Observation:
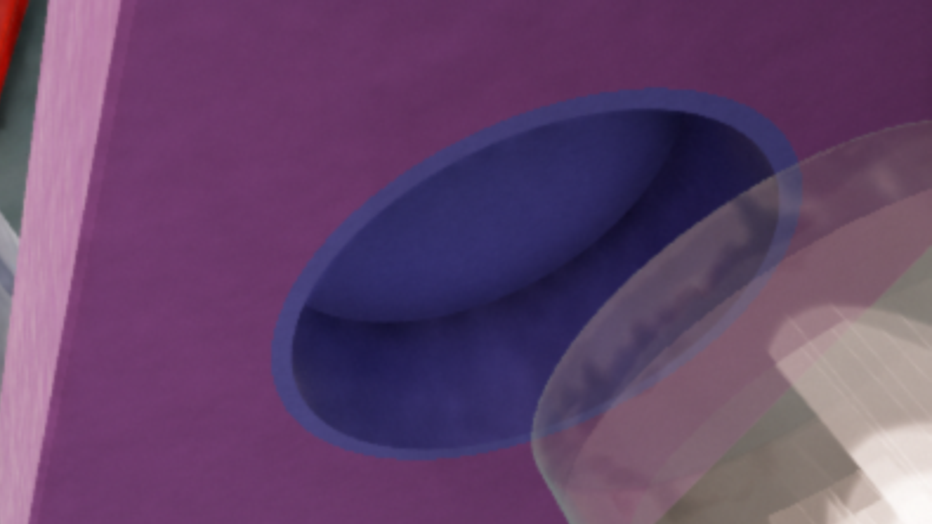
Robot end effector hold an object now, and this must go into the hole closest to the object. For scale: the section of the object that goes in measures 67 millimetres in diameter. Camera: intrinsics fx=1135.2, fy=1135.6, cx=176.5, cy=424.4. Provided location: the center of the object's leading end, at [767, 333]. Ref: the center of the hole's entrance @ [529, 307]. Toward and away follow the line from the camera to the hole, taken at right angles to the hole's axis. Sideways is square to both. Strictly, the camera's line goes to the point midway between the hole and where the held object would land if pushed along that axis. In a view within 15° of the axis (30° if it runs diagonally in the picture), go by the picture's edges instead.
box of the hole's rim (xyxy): [291, 109, 777, 449]
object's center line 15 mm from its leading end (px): [843, 421]
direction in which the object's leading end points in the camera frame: [-0.31, -0.75, 0.58]
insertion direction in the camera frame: [-0.19, -0.80, 0.56]

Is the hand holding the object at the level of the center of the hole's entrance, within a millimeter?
no
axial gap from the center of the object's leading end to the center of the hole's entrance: 16.0 mm
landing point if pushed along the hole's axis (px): [710, 244]
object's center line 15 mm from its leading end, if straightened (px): [827, 427]

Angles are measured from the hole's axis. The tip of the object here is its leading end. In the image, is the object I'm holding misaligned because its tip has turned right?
No

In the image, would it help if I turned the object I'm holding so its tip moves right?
Yes
